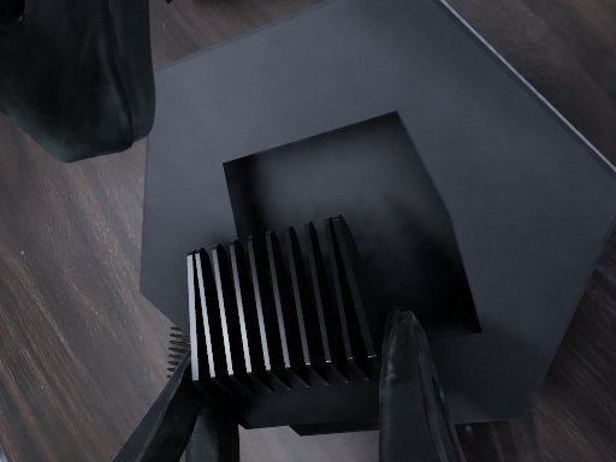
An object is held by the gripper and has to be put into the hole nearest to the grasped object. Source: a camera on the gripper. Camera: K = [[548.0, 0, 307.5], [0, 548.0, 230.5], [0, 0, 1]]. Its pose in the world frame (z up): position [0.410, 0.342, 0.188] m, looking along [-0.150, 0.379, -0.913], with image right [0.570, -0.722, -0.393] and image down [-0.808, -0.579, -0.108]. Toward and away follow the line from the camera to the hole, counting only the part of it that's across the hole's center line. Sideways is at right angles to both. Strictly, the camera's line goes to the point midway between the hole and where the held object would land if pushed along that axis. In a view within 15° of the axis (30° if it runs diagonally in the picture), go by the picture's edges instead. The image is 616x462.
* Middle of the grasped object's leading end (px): (300, 324)
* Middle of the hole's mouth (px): (342, 250)
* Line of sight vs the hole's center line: 28 deg
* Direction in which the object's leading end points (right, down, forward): [0.27, -0.37, 0.89]
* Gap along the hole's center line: 5.5 mm
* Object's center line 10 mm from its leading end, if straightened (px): (288, 346)
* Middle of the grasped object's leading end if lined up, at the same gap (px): (337, 259)
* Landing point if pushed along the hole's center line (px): (306, 313)

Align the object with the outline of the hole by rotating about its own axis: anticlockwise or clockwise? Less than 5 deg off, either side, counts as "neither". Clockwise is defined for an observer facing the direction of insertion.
neither

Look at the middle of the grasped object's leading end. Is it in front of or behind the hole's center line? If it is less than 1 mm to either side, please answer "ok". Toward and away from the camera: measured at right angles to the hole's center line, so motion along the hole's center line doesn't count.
Behind

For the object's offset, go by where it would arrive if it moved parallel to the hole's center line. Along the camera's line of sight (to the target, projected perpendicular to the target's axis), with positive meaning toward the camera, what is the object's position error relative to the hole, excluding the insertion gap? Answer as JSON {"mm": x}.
{"mm": -21.5}

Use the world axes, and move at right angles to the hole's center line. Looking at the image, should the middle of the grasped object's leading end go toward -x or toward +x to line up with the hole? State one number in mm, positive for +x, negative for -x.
+20.2

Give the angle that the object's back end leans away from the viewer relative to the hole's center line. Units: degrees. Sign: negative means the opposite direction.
0

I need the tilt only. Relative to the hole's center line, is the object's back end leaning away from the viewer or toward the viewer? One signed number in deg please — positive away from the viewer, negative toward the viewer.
0

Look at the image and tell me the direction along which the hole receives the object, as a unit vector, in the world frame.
[0.33, 0.35, -0.88]

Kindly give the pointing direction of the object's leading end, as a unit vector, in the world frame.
[0.32, 0.36, -0.88]

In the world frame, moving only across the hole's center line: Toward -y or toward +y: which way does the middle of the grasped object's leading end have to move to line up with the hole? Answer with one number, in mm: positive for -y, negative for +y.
+0.2

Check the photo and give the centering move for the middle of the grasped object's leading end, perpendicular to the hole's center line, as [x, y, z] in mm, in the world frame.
[20.2, -0.2, 7.5]
